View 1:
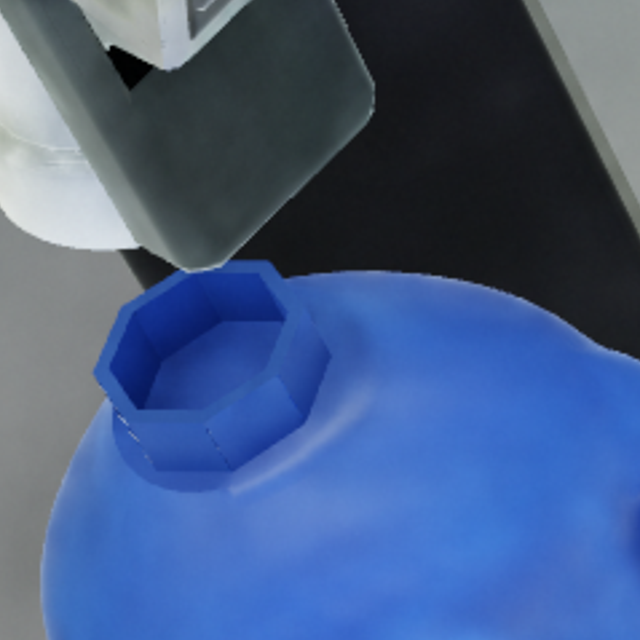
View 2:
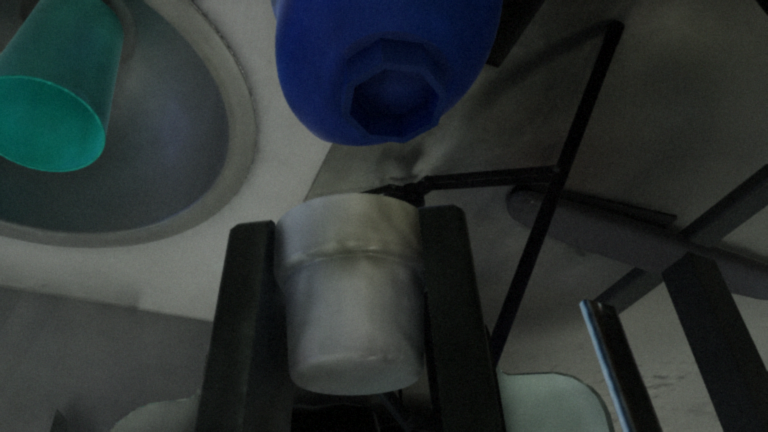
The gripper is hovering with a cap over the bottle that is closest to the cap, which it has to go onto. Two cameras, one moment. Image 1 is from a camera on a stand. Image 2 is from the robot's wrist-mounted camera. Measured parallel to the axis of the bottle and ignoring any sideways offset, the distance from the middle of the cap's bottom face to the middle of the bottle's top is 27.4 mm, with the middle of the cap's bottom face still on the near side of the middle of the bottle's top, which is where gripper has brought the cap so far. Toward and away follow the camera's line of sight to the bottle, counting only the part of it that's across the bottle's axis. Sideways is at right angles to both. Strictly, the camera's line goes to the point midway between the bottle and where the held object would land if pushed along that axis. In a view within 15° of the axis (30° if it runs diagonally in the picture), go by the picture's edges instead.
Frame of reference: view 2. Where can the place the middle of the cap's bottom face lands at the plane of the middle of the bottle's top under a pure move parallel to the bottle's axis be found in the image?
(349, 117)

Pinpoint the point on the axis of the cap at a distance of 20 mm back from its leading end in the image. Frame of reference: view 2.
(356, 355)

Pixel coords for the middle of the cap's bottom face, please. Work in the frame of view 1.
(143, 153)

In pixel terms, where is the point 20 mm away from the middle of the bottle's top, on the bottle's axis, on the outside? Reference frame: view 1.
(104, 189)

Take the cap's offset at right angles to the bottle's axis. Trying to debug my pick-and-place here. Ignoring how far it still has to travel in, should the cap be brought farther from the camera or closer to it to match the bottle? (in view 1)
Farther

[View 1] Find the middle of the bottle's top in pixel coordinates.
(197, 339)

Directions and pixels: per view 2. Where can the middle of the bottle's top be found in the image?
(394, 105)

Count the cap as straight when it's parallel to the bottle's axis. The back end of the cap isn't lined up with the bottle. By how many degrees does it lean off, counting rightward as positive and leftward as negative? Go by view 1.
+12°

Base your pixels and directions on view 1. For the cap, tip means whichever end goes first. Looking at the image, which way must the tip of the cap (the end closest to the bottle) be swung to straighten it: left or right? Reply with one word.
right

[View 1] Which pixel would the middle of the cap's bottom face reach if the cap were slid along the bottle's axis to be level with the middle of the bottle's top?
(270, 364)

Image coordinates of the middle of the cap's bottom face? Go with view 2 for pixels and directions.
(353, 231)

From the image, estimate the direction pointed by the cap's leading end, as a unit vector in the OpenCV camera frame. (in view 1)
[0.12, 0.75, 0.65]

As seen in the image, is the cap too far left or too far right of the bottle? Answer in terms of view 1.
Too far right

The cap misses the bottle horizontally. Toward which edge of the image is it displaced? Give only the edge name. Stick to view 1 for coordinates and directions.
right
